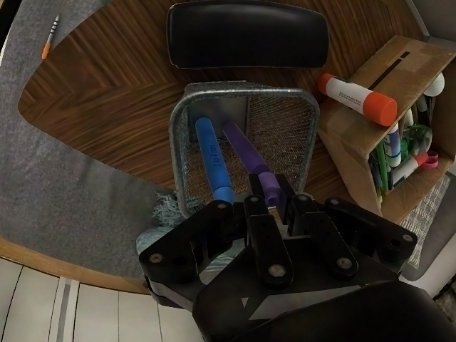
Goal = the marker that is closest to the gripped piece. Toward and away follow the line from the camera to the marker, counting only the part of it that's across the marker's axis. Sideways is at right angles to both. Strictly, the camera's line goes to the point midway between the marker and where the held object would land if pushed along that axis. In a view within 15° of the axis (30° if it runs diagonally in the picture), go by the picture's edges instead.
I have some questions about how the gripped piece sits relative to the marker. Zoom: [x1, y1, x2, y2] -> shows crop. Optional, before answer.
[220, 130, 320, 230]
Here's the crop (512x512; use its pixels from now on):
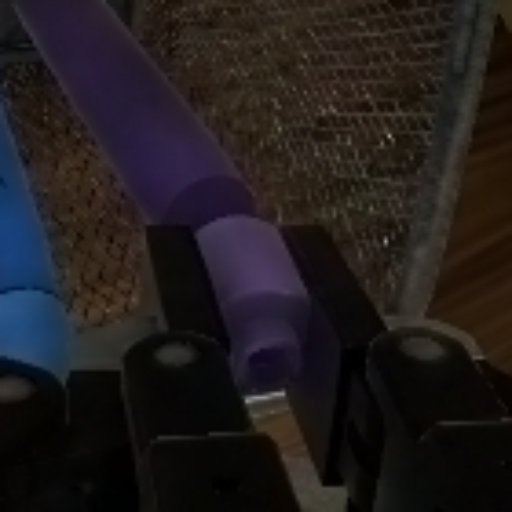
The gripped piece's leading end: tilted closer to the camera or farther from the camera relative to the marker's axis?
farther
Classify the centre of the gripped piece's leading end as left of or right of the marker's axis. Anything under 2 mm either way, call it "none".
none
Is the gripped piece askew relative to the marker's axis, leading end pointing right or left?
right
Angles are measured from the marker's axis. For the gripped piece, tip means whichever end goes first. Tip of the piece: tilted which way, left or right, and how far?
9° to the right
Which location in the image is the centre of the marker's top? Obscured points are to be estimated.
(209,218)
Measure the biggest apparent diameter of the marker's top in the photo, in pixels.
101 px
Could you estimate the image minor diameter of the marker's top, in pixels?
76 px
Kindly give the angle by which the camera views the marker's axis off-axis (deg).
41°
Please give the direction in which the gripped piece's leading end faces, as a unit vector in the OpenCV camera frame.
[-0.03, -0.50, 0.86]
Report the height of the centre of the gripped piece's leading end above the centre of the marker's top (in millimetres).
11 mm
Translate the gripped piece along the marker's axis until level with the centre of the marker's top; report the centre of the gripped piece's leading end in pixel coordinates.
(206,216)
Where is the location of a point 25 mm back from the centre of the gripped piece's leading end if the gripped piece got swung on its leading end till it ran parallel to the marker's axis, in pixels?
(305,368)
